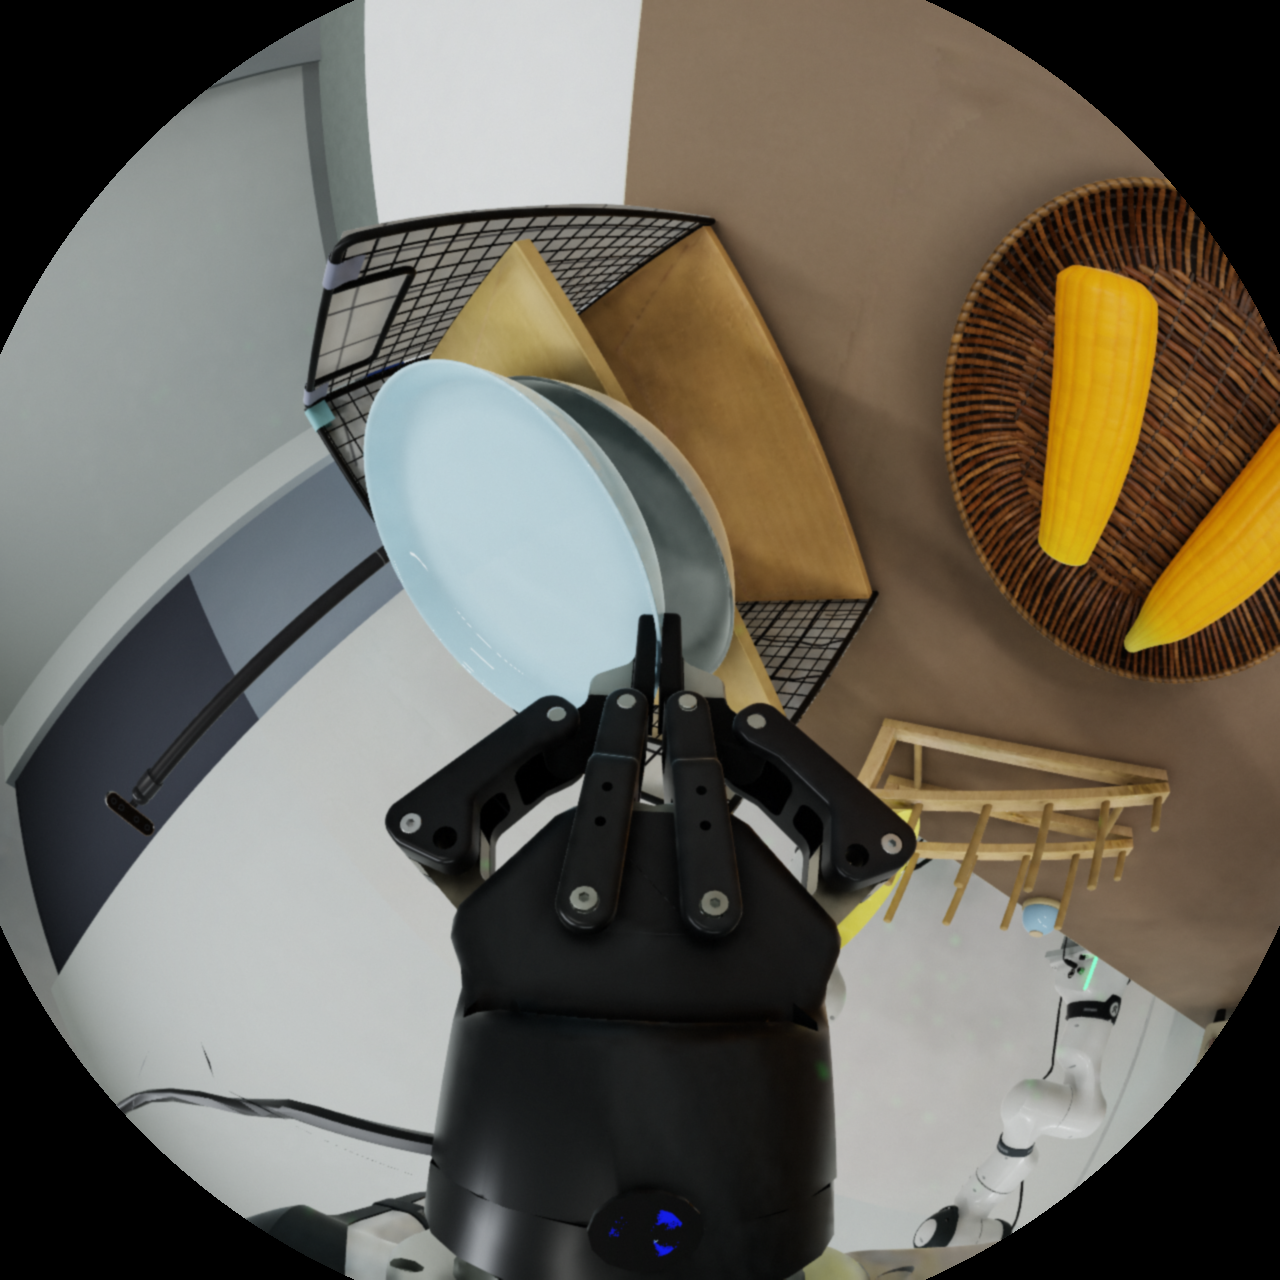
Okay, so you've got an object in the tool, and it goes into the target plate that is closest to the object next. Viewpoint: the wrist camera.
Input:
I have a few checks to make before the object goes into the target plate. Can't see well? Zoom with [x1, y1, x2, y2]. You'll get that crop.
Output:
[70, 200, 840, 970]
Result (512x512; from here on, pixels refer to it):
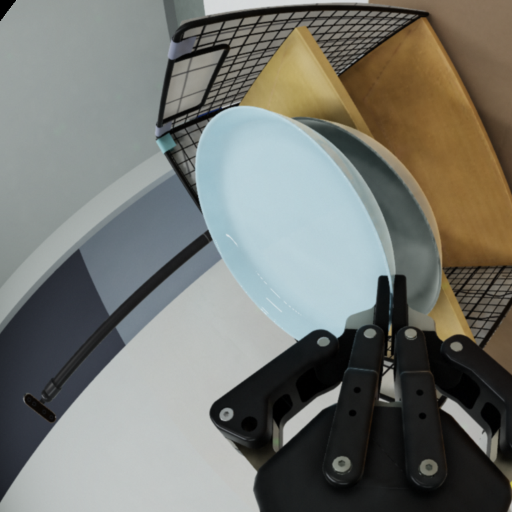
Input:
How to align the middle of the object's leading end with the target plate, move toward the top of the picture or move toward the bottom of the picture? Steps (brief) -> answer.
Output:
Leading end at [295, 232], target plate at [332, 234]
Gap along the axis ≈ 27.5 mm
Pushed straight in, it lands at [323, 211]
Its miss has a component of 23.6 px toward the top of the picture
Scale that way ≈ 1.35 px/mm
Offset = 23.6 / 1.35 = 17.5 mm
So: down
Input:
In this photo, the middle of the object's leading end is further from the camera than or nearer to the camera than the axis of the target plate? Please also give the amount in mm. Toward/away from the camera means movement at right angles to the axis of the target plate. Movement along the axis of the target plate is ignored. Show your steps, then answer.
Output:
Leading end at [295, 232], target plate at [332, 234]
Gap along the axis ≈ 27.5 mm
Pushed straight in, it lands at [323, 211]
Its miss has a component of 6.7 px nearer to the camera
Scale that way ≈ 0.69 px/mm
Offset = 6.7 / 0.69 = 9.7 mm
So: nearer, 9.7 mm
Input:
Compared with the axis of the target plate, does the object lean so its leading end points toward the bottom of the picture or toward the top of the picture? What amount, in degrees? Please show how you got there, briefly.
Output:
Leading end at [295, 232]
20 mm back along its center line: [274, 247]
If it were straight, that would be at [273, 249]
The difference has a component of 1.7 px toward the top of the picture
At about 1.52 px/mm, that's 1.7 / 1.52 = 1.1 mm
Its rear end leans asin(1.1 / 20) = 3° that way, so its leading end points toward the bottom of the picture
So: down, 3°
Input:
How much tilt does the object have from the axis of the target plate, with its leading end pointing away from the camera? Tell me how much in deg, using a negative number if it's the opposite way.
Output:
8
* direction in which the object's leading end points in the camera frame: [0.56, -0.57, 0.60]
